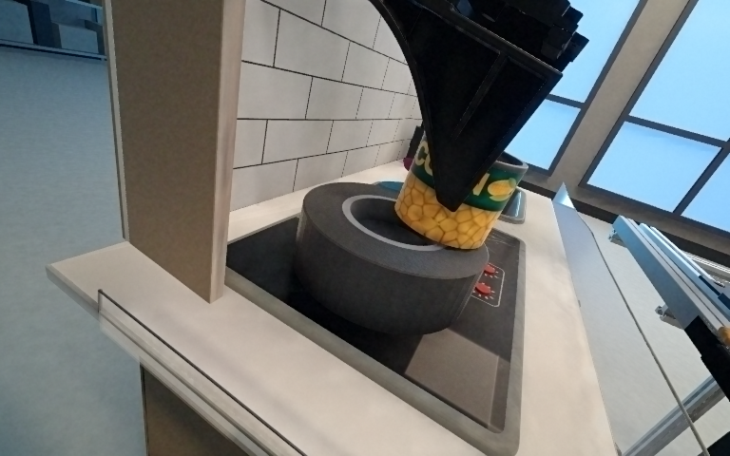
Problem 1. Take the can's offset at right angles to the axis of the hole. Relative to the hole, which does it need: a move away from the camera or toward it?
toward
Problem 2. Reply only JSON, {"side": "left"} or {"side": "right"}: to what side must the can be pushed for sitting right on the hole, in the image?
{"side": "left"}
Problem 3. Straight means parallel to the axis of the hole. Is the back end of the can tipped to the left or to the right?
right
